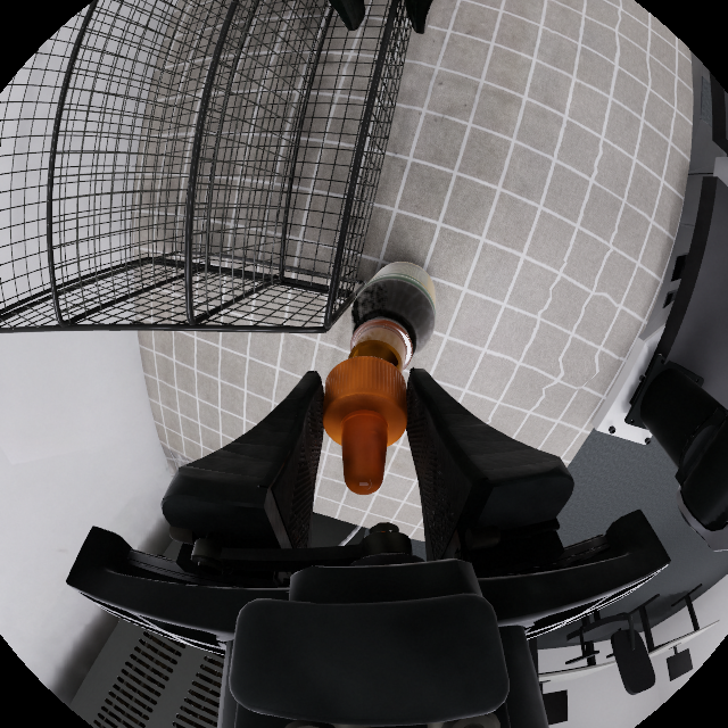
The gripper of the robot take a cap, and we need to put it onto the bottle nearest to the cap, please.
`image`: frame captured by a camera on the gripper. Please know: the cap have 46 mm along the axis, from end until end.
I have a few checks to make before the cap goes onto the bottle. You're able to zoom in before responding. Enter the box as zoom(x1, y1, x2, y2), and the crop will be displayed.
zoom(250, 270, 470, 490)
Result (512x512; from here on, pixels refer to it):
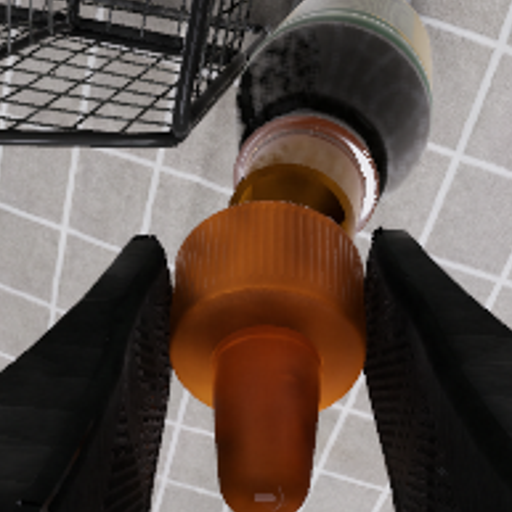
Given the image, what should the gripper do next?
Swing the cap's rear end 12° to the left and 5° nearer to the camera, pivoting on its leading end. Then guide it straight on.
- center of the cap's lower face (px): (268, 277)
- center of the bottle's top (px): (290, 223)
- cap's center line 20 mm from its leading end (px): (266, 363)
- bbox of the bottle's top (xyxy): [227, 163, 355, 280]
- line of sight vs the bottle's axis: 28°
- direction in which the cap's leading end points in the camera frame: [0.02, -0.58, 0.82]
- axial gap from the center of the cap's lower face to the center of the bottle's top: 20.1 mm
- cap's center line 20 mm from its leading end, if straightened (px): (242, 346)
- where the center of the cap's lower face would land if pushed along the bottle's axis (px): (289, 224)
